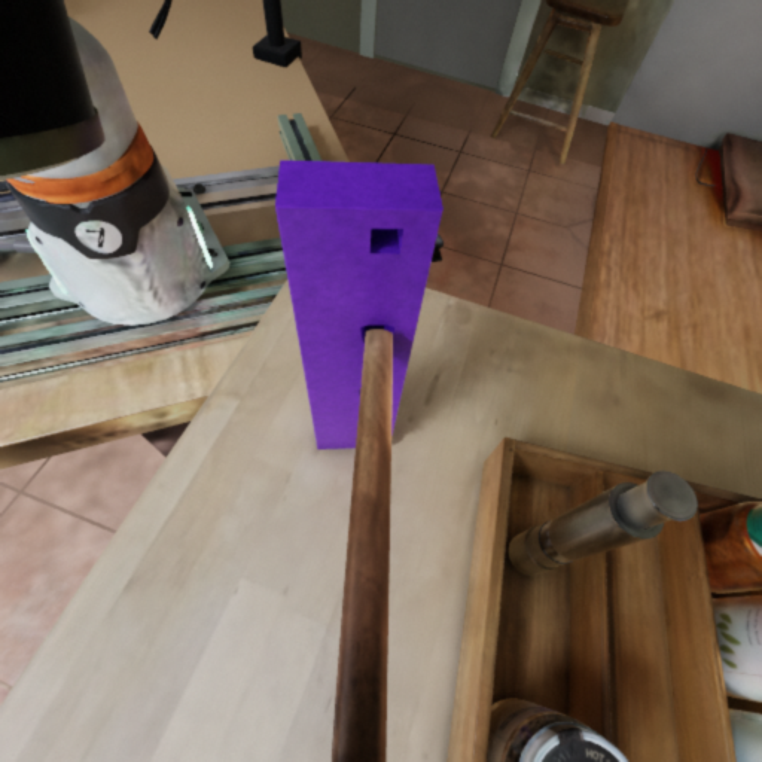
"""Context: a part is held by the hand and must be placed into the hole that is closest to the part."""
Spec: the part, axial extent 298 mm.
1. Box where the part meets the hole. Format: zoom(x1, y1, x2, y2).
zoom(310, 300, 460, 450)
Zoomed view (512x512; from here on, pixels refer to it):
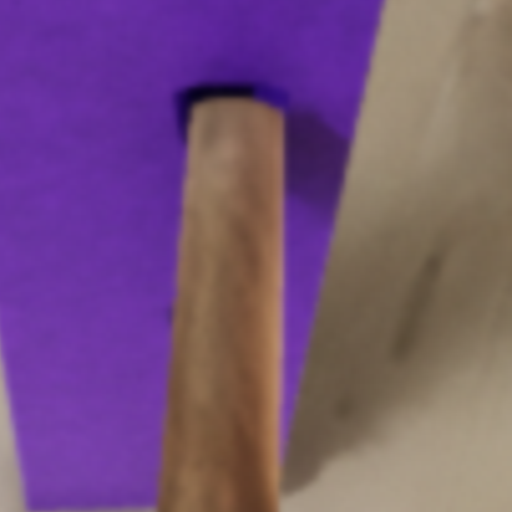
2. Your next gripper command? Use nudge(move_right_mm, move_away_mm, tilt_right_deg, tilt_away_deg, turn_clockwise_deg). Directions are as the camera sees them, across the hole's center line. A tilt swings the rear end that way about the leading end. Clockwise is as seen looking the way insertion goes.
nudge(-0.6, 2.5, 5, 0, 0)
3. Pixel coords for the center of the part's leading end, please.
[235, 124]
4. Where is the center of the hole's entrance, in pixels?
[230, 117]
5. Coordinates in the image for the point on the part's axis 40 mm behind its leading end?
[223, 377]
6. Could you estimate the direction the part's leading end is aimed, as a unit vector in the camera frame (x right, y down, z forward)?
[0.04, -0.86, 0.51]
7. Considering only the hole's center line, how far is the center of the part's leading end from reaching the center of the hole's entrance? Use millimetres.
3.1 mm
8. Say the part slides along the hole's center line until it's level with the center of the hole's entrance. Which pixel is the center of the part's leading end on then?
[234, 107]
